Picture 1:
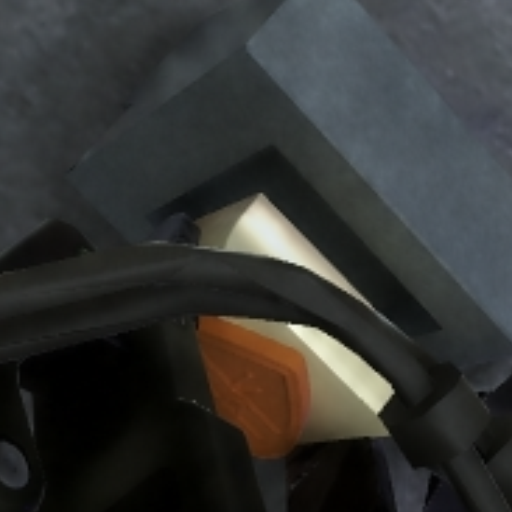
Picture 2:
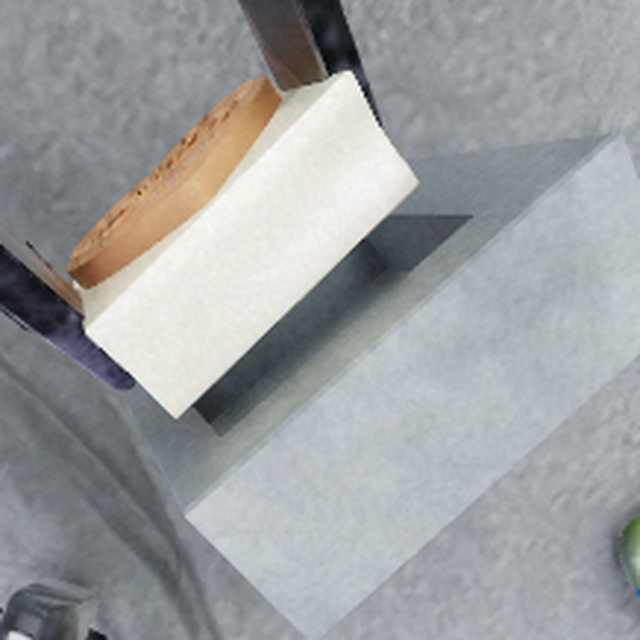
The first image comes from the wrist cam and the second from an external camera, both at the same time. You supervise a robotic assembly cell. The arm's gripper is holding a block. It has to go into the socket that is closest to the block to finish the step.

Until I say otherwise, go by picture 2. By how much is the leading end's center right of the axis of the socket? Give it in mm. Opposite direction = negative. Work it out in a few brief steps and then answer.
Leading end at (258, 281), socket at (297, 307)
Gap along the axis ≈ 7.1 mm
Pushed straight in, it lands at (282, 314)
Its miss has a component of 16.5 px left
Scale that way ≈ 5.5 px/mm
Offset = 16.5 / 5.5 = 3.0 mm
=> -3.0
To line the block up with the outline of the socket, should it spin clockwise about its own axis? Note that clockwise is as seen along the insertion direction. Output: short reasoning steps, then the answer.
Across its leading end, its midline runs from (156, 380) to (362, 180)
Matched to the socket, that would run from (157, 382) to (359, 180)
So it's rolled about 3° clockwise
=> no
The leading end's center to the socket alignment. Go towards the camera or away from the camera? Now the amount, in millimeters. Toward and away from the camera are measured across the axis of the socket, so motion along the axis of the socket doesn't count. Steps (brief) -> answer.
Picture 2: leading end at (258, 281), socket at (297, 307)
Picture 1: leading end at (267, 303), socket at (283, 269)
Let g be the gap along the axis, d the offset away from picture 2's camera, and s the offset to the right in picture 2
s ≈ -3.0 mm
In picture 2 it looks 7.5 mm out along the axis: 0.97 g + 0.26 d = 7.5
In picture 1 it looks 1.3 mm across the axis (right is positive): -0.51 d - 0.86 s = 1.3
Solving: g = 7.1 mm, d = 2.5 mm
=> towards, 2.5 mm
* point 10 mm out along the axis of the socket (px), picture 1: (261, 301)
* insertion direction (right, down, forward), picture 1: [0.48, -0.60, 0.64]
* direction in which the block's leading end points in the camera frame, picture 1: [0.42, -0.64, 0.64]
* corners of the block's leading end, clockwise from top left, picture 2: (141, 351), (319, 177), (420, 183), (176, 420)
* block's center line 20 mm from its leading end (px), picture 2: (176, 182)
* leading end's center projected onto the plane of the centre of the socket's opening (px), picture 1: (282, 280)
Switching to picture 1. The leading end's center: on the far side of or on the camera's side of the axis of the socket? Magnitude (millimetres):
far side, 3.7 mm
